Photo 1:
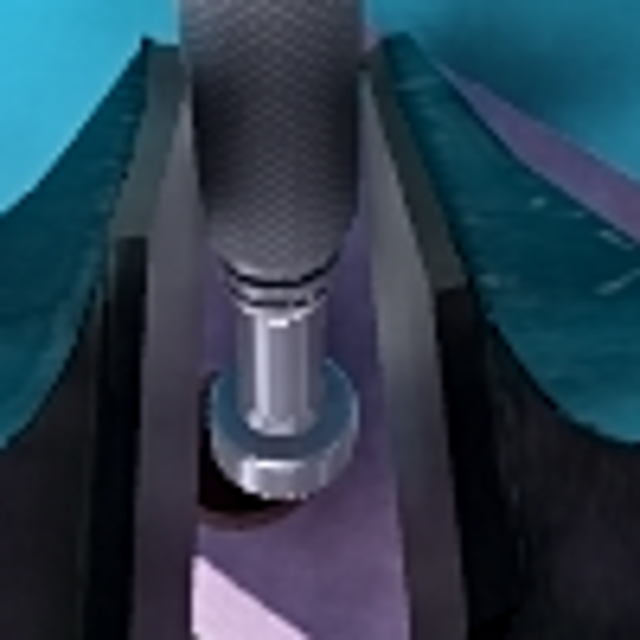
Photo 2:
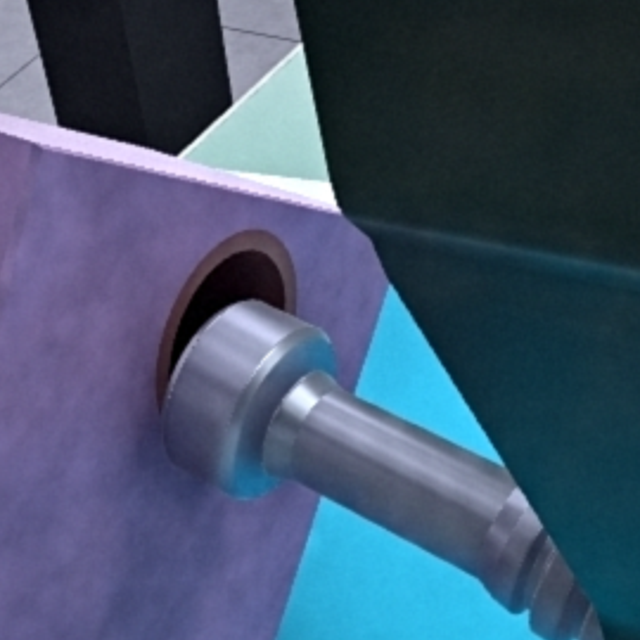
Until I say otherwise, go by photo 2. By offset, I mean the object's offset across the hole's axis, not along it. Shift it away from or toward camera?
Away

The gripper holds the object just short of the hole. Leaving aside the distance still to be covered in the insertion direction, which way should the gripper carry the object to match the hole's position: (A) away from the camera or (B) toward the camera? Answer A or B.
A

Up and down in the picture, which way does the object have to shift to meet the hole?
Up

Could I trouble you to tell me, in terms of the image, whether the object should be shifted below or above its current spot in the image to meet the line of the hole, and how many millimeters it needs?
Above, 4 mm

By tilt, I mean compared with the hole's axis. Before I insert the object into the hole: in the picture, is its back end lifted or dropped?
Dropped

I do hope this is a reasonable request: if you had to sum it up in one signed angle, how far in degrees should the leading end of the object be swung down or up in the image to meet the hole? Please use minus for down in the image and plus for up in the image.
-4°

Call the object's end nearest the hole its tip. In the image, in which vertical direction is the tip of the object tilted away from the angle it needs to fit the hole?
Up

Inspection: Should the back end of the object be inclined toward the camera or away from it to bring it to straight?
The back end should be inclined 5° toward the camera.
